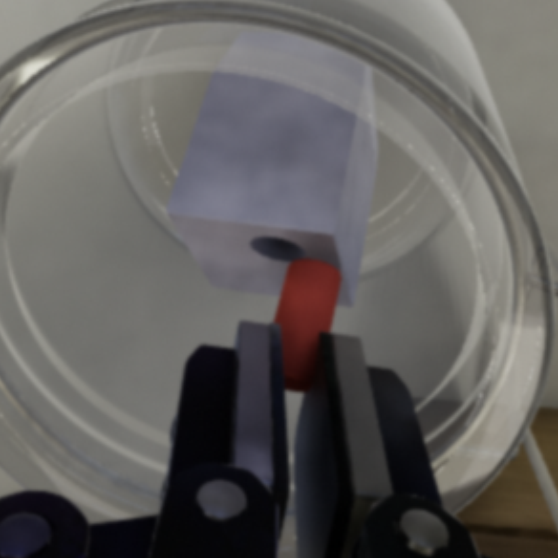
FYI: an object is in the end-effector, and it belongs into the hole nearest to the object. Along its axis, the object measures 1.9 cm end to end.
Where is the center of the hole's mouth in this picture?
(278, 249)
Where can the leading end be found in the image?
(315, 268)
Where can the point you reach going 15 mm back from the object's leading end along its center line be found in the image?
(297, 356)
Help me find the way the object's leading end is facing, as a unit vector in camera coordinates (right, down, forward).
[0.21, -0.80, 0.57]
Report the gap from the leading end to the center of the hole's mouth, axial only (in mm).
3 mm
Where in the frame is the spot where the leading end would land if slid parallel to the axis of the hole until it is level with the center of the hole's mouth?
(318, 254)
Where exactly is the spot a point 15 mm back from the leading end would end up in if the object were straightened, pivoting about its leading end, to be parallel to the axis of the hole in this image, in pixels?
(297, 356)
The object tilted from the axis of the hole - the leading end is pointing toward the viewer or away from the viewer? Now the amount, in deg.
0 degrees
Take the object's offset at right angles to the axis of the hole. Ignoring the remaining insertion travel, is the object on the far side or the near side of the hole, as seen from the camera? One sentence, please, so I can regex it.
It is on the near side.
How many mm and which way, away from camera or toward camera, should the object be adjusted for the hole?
2 mm away from the camera.
